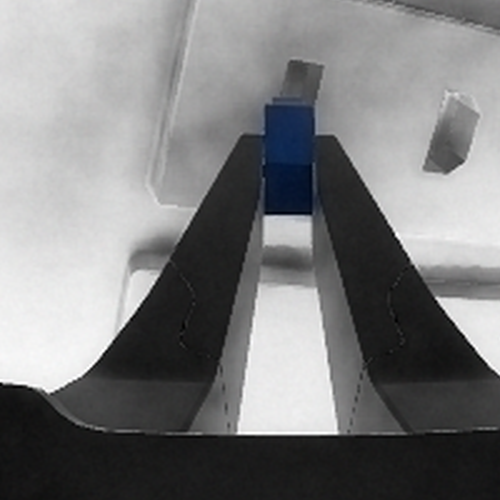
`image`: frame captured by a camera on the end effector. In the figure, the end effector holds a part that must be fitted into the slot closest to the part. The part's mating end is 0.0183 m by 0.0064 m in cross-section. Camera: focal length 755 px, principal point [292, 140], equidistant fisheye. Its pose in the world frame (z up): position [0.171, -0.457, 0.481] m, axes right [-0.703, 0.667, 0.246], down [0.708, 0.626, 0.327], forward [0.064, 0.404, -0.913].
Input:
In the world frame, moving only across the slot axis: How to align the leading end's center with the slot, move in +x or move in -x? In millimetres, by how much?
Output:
-x, 6 mm

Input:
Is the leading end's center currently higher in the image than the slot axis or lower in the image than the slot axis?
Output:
Lower

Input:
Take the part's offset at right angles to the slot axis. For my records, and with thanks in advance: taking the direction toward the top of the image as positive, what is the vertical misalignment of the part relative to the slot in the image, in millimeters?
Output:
-6 mm

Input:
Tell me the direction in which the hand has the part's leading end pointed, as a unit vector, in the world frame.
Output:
[-0.15, 0.17, -0.97]

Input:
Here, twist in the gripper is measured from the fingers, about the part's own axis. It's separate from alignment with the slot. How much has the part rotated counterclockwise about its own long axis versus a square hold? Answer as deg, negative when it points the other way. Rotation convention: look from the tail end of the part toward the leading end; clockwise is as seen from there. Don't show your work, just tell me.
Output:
-1

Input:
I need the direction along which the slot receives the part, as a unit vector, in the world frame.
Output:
[0.00, 0.00, -1.00]

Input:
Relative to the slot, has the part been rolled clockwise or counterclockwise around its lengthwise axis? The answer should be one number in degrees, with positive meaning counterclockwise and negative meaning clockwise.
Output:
+12

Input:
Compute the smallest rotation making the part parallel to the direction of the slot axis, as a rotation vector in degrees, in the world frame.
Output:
[-10, -9, 0]

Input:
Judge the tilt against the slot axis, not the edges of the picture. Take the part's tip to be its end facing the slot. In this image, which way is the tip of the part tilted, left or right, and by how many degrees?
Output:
Right, 13 degrees

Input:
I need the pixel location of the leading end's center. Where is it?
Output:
[286, 140]

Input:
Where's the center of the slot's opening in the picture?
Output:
[296, 107]

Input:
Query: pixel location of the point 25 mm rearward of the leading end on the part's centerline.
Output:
[288, 187]

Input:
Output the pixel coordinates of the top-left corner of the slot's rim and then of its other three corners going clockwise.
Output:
[290, 58], [325, 65], [301, 155], [267, 149]

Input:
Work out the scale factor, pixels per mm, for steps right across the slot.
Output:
4.8

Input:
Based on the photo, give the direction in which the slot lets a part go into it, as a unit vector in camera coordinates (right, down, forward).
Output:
[-0.25, -0.33, 0.91]

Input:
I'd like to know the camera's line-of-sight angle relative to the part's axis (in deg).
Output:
19°

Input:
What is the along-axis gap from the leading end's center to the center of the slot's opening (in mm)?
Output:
2 mm

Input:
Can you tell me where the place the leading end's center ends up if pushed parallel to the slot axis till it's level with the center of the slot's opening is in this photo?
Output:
[284, 138]
